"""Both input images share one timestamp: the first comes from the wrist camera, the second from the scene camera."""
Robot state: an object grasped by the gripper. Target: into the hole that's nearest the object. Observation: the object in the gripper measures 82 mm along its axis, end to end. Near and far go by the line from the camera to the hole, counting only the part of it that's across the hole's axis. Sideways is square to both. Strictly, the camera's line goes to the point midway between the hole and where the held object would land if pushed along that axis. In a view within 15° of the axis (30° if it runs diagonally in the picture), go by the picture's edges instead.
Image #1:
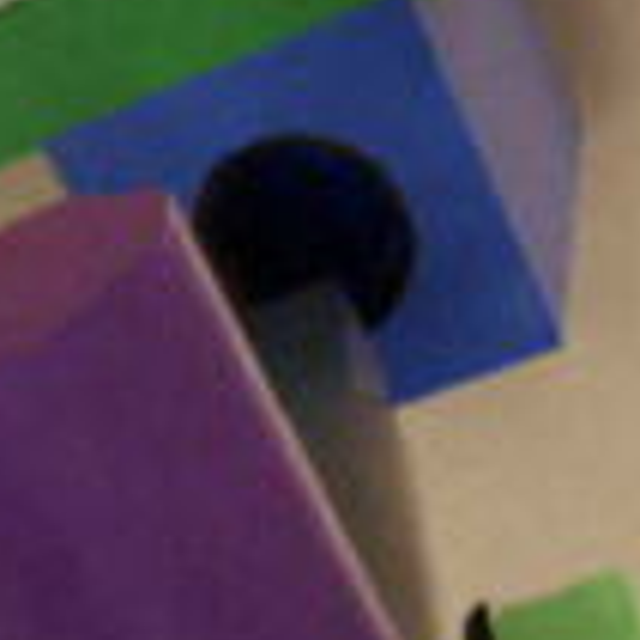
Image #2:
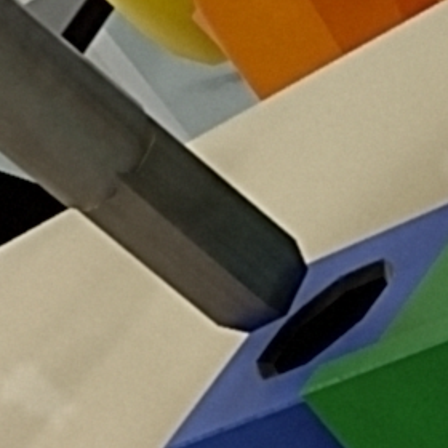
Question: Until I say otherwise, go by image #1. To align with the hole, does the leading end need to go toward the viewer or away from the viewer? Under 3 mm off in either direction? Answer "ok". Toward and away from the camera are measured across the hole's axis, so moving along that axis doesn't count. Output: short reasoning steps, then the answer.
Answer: Image #1: leading end at (306, 332), hole at (301, 243)
Image #2: leading end at (280, 302), hole at (324, 318)
Let g be the gap along the axis, d the offset away from image #1's camera, and s the offset to the right in image #1
s ≈ 2.5 mm
In image #1 it looks 5.5 mm out along the axis: 0.38 g + 0.92 d - 0.02 s = 5.5
In image #2 it looks 3.8 mm out along the axis: 0.96 g + 0.28 d + 0.02 s = 3.8
Solving: g = 2.4 mm, d = 5.0 mm
Final answer: Toward
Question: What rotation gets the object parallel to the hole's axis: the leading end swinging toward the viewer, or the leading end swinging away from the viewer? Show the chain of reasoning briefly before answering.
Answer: Leading end at (306, 332)
30 mm back along its center line: (324, 526)
If it were straight, that would be at (233, 536)
The difference has a component of 37.8 px toward the viewer
At about 15.23 px/mm, that's 37.8 / 15.23 = 2.5 mm
Its tail end leans asin(2.5 / 30) = 5° that way, so its leading end points away from the viewer
Final answer: Toward
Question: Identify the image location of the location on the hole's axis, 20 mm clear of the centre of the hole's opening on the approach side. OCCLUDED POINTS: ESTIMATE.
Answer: (255, 360)
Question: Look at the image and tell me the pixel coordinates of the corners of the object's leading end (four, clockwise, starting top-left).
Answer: (239, 309), (330, 268), (372, 354), (282, 394)
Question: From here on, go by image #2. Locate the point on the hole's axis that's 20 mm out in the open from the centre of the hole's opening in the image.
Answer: (187, 155)
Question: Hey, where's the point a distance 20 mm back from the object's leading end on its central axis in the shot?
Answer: (121, 169)
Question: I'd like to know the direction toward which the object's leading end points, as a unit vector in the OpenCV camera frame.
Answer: [0.73, 0.59, 0.34]
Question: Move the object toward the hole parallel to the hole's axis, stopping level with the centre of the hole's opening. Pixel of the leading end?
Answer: (296, 321)
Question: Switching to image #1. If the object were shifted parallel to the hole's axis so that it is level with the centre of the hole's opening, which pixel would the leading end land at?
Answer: (311, 318)
